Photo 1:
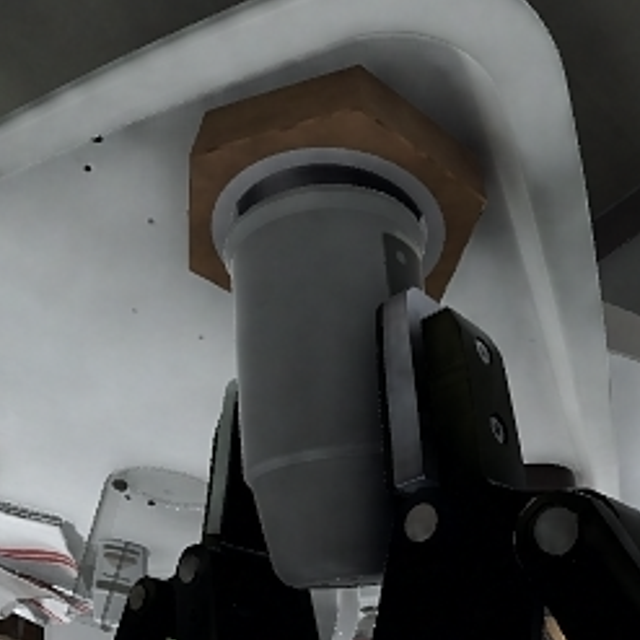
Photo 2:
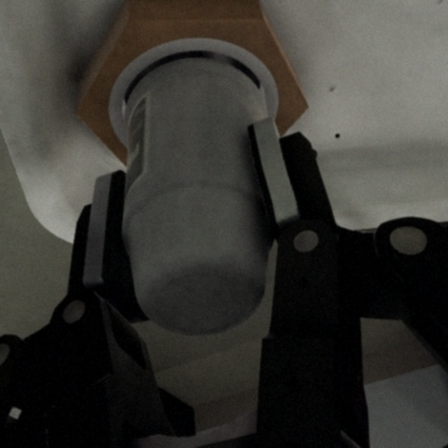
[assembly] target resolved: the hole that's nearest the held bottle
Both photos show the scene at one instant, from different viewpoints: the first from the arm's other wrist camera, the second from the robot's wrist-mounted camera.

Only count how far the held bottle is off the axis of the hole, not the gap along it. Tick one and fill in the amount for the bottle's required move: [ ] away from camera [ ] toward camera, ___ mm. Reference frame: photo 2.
Toward camera, 1 mm

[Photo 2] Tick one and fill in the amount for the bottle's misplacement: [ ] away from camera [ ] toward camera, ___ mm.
Away from camera, 1 mm

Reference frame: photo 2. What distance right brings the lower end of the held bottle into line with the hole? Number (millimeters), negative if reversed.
0

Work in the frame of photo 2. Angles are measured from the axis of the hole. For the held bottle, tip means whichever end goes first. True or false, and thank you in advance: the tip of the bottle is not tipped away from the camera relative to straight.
False

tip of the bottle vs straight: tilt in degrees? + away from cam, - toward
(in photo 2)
+9°
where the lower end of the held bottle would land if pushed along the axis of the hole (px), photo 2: (195, 114)
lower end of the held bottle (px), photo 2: (196, 121)
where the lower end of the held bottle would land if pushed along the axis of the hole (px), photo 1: (324, 238)
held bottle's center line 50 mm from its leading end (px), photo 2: (198, 230)
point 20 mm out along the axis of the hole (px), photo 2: (199, 154)
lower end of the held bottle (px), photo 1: (324, 249)
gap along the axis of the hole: 4 mm
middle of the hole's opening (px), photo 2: (194, 111)
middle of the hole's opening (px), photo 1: (327, 240)
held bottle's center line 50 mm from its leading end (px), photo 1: (345, 463)
